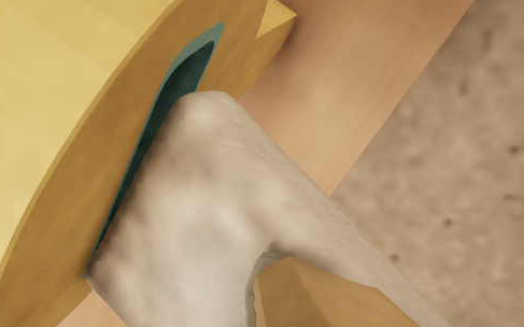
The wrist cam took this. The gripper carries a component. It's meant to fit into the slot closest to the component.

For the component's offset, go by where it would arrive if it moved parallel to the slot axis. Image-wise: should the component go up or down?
Up
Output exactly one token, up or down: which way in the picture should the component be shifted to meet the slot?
up
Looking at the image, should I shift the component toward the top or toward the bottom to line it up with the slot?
Shift it toward the top of the image.
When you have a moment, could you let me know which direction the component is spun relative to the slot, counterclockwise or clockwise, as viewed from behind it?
Clockwise
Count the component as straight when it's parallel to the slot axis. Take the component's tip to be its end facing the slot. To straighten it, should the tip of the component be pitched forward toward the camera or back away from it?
The tip should be pitched forward toward the camera.
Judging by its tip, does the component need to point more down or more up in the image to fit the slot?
down
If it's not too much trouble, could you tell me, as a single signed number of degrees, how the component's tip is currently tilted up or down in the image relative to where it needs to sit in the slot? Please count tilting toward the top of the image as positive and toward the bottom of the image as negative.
+12°
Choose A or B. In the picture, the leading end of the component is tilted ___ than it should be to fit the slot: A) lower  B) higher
B
